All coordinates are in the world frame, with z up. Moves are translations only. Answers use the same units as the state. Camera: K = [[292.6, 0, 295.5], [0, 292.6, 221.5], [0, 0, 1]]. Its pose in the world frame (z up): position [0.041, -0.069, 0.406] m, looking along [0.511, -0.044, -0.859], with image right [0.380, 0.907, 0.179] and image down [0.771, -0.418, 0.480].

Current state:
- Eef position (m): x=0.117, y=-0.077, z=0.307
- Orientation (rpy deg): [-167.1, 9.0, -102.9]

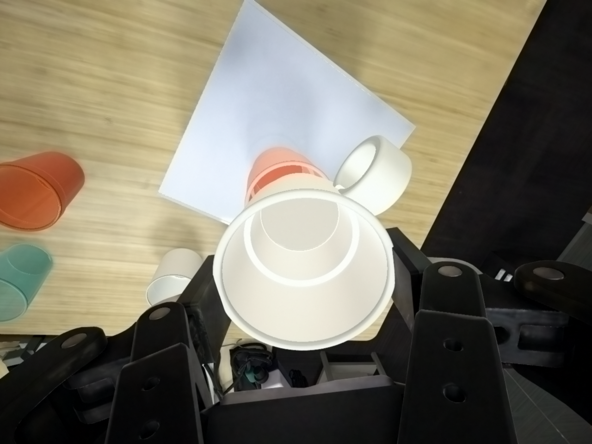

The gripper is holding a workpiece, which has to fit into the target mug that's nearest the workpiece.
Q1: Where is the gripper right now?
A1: x=0.117, y=-0.077, z=0.307
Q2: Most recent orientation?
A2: [-167.1, 9.0, -102.9]
